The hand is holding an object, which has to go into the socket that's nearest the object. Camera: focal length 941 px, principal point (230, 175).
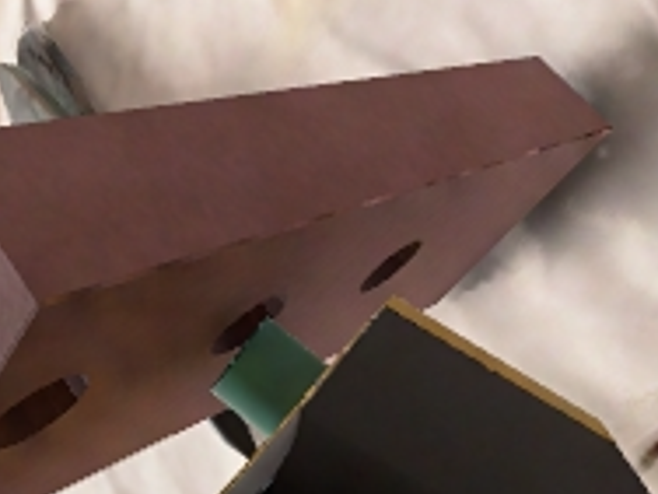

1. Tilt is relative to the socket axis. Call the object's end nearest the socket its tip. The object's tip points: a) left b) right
a
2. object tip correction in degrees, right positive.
14.4
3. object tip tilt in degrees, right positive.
-14.4
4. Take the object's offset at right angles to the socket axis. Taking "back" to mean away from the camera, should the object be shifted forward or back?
back
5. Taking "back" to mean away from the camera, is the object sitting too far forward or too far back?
too far forward
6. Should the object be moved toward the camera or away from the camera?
away from the camera
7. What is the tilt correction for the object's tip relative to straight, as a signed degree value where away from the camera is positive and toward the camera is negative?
+13.9°
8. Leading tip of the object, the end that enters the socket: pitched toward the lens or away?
Toward the lens
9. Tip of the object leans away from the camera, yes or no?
No
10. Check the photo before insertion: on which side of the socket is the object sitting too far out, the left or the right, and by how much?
The left, 4 mm
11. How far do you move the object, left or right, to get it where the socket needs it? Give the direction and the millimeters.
4 mm right
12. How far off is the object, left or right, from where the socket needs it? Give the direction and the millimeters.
4 mm left
